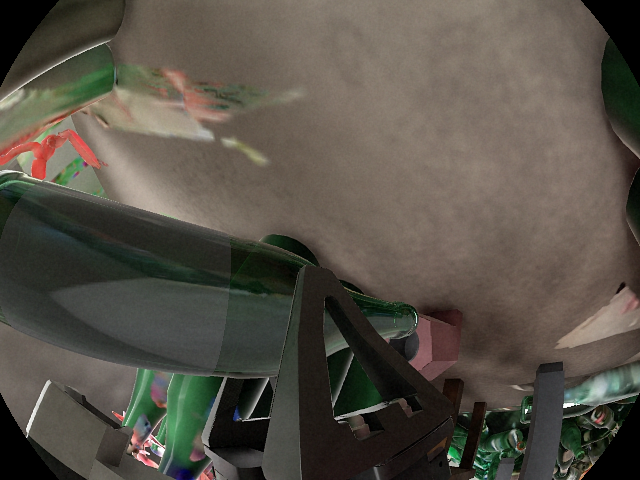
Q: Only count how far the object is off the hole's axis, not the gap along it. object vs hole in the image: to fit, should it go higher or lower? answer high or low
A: low

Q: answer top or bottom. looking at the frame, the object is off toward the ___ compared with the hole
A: top

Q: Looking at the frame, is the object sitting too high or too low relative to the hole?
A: Too high

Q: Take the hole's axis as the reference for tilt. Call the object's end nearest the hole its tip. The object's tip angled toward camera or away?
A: away

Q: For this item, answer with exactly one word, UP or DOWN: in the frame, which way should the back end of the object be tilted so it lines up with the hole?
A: UP
